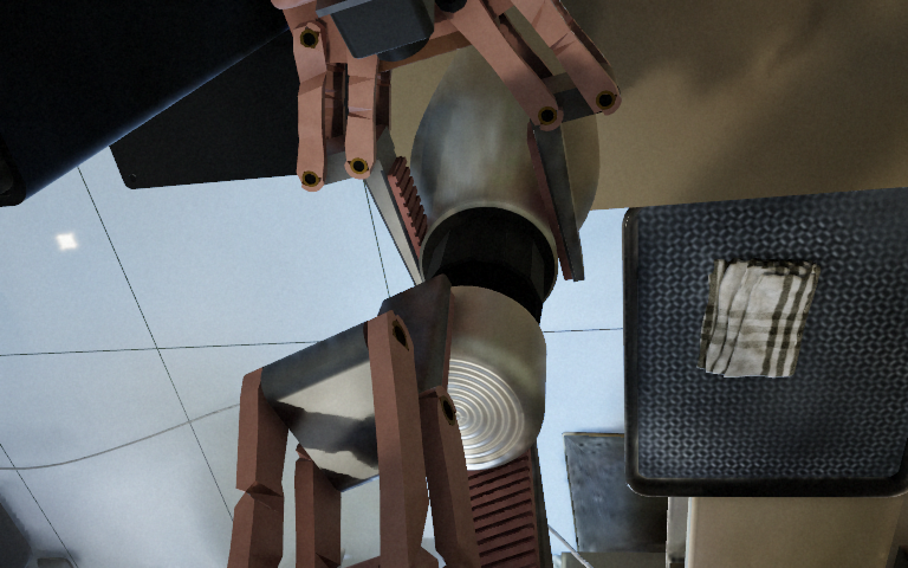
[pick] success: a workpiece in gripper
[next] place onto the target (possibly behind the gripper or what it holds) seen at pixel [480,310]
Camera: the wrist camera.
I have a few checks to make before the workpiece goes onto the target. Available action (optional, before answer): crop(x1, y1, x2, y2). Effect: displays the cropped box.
crop(350, 160, 620, 430)
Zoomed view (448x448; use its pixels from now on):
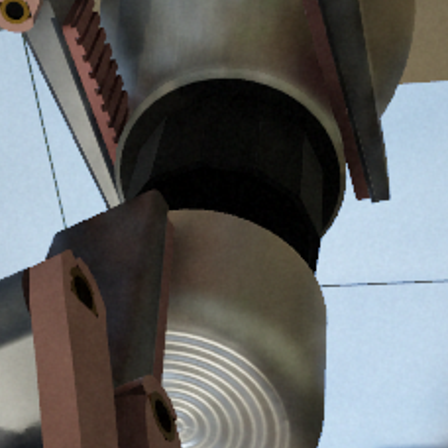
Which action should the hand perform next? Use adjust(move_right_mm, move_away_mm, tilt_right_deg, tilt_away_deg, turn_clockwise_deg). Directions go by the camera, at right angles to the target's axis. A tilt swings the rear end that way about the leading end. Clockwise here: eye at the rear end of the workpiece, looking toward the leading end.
adjust(0.4, -1.8, 4, -2, 0)
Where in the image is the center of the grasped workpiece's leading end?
(204, 310)
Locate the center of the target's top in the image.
(217, 250)
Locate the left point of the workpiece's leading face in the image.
(86, 285)
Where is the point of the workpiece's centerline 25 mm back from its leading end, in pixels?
(179, 403)
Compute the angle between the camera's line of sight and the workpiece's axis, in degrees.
39°
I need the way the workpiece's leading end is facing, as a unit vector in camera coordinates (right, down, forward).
[0.19, -0.53, 0.82]
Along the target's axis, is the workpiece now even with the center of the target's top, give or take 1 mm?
No
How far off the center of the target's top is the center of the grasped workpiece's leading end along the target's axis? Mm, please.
18 mm
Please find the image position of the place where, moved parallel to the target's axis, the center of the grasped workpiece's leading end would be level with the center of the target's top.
(213, 257)
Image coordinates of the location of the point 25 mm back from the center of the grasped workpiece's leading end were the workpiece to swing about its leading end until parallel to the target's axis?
(189, 401)
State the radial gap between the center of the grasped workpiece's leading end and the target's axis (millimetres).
2 mm
